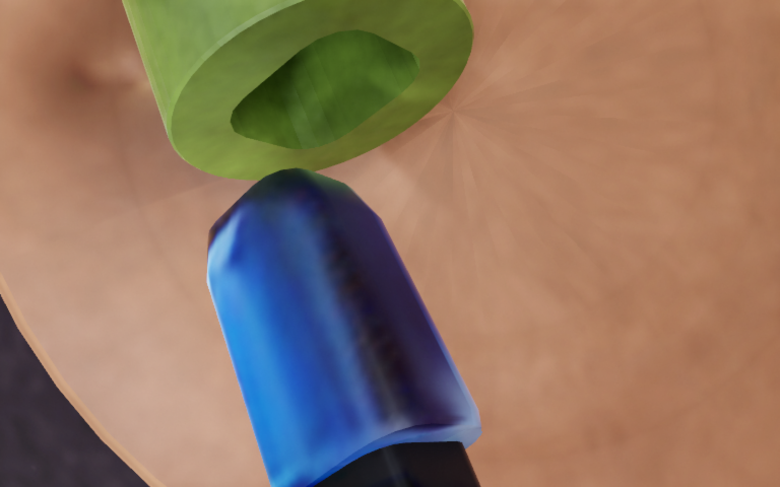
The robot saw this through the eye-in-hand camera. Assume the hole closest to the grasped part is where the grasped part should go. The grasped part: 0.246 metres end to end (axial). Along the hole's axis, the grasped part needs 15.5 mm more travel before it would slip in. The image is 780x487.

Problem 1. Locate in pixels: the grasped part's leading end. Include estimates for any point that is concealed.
(279,209)

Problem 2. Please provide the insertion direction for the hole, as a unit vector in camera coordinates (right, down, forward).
[-0.37, -0.87, 0.33]

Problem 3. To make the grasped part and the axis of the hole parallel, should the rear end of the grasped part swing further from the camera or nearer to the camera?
Further

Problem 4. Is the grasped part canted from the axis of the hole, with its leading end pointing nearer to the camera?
No

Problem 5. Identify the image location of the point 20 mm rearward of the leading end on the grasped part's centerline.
(323,318)

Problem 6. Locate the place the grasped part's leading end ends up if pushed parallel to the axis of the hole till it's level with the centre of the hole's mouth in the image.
(247,125)

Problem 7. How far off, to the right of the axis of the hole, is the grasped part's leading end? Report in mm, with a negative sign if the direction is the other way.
-14

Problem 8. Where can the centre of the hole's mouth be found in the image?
(327,95)

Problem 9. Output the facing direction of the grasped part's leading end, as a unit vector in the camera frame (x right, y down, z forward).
[-0.38, -0.79, 0.49]

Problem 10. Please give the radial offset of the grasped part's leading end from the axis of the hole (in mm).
14
